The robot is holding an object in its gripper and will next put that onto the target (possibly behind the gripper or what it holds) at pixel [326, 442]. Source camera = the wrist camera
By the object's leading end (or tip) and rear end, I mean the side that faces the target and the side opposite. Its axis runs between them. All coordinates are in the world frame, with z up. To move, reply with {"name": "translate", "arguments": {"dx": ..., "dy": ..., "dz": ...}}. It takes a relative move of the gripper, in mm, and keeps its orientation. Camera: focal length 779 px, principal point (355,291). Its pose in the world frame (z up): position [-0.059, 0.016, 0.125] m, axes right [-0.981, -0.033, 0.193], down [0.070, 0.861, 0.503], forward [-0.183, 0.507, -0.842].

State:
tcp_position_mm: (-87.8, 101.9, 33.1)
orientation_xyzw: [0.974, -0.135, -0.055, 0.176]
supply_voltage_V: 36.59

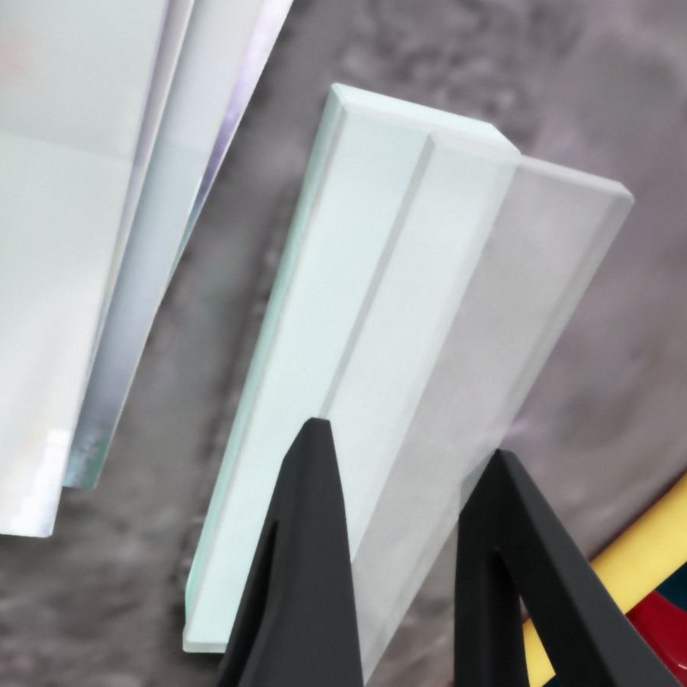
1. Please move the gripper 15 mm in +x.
{"name": "translate", "arguments": {"dx": 15.0, "dy": 0.0, "dz": 0.0}}
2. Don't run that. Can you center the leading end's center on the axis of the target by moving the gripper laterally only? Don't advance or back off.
{"name": "translate", "arguments": {"dx": 8.1, "dy": 1.9, "dz": 0.0}}
